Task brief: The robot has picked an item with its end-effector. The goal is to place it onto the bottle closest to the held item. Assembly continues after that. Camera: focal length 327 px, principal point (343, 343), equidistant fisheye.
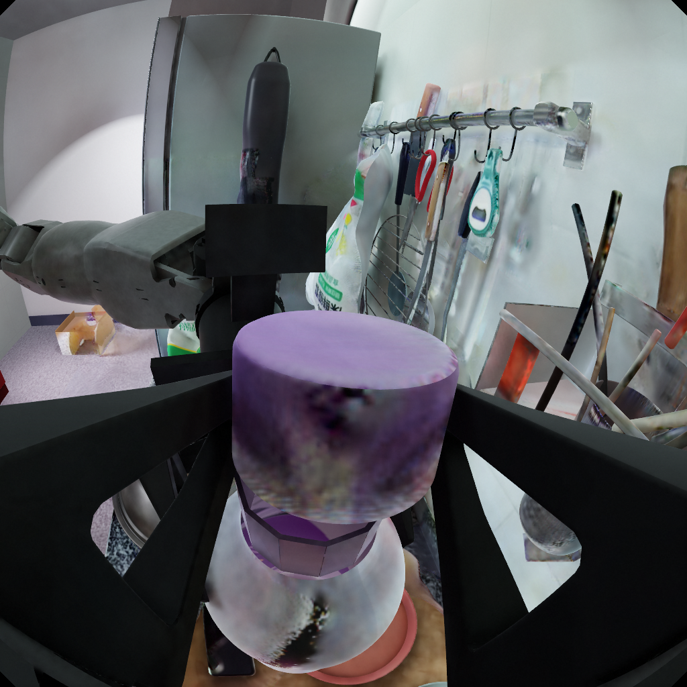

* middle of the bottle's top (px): (315, 474)
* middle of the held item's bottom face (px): (335, 447)
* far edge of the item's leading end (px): (341, 400)
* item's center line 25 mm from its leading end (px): (346, 350)
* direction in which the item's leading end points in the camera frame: [-0.11, 0.94, 0.32]
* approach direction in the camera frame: [-0.13, 0.85, 0.52]
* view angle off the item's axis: 53°
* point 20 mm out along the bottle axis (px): (320, 423)
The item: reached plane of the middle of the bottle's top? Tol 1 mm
no
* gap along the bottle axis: 12.3 mm
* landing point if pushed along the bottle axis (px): (330, 476)
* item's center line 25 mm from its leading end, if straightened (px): (349, 362)
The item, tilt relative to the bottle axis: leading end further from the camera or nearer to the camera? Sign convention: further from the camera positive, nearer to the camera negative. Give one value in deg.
-13
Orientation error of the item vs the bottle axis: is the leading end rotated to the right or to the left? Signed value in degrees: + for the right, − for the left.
2
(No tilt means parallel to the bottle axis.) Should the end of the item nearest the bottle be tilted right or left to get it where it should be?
left
